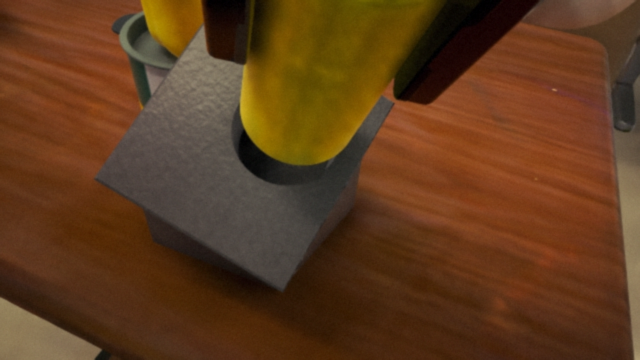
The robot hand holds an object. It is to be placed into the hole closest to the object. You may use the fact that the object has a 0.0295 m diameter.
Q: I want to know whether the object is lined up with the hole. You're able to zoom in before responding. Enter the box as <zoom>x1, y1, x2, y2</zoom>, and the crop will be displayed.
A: <zoom>120, 0, 450, 330</zoom>
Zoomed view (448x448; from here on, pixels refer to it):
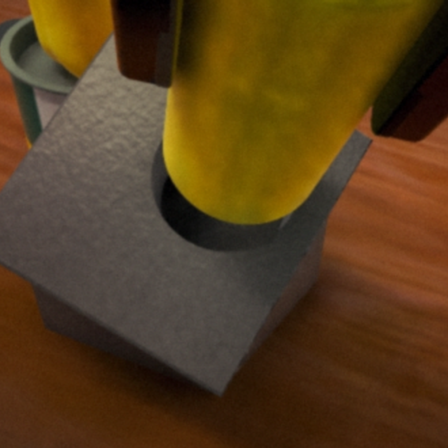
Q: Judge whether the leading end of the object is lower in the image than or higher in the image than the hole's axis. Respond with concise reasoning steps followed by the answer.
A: Leading end at (243, 150), hole at (226, 177)
Gap along the axis ≈ 18.0 mm
Pushed straight in, it lands at (238, 173)
Its miss has a component of 4.3 px up in the image
Scale that way ≈ 4.58 px/mm
Offset = 4.3 / 4.58 = 0.9 mm
Answer: higher
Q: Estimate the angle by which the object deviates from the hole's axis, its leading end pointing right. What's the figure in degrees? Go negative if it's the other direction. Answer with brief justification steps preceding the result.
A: Leading end at (243, 150)
30 mm back along its center line: (280, 53)
If it were straight, that would be at (256, 89)
The difference has a component of 24.2 px right
At about 7.22 px/mm, that's 24.2 / 7.22 = 3.4 mm
Its rear end leans asin(3.4 / 30) = 7° that way, so its leading end points left
Answer: -7
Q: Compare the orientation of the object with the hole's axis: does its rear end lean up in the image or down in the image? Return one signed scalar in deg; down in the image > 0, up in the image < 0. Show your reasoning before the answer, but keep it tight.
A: Leading end at (243, 150)
30 mm back along its center line: (280, 53)
If it were straight, that would be at (256, 89)
The difference has a component of 38.8 px up in the image
At about 6.94 px/mm, that's 38.8 / 6.94 = 5.6 mm
Its rear end leans asin(5.6 / 30) = 11° that way, so its leading end points down in the image
Answer: -11
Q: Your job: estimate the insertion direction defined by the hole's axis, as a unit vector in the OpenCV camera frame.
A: [-0.11, 0.13, 0.99]
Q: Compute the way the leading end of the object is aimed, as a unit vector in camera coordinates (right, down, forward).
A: [-0.21, 0.31, 0.93]
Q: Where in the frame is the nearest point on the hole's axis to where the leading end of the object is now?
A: (230, 154)
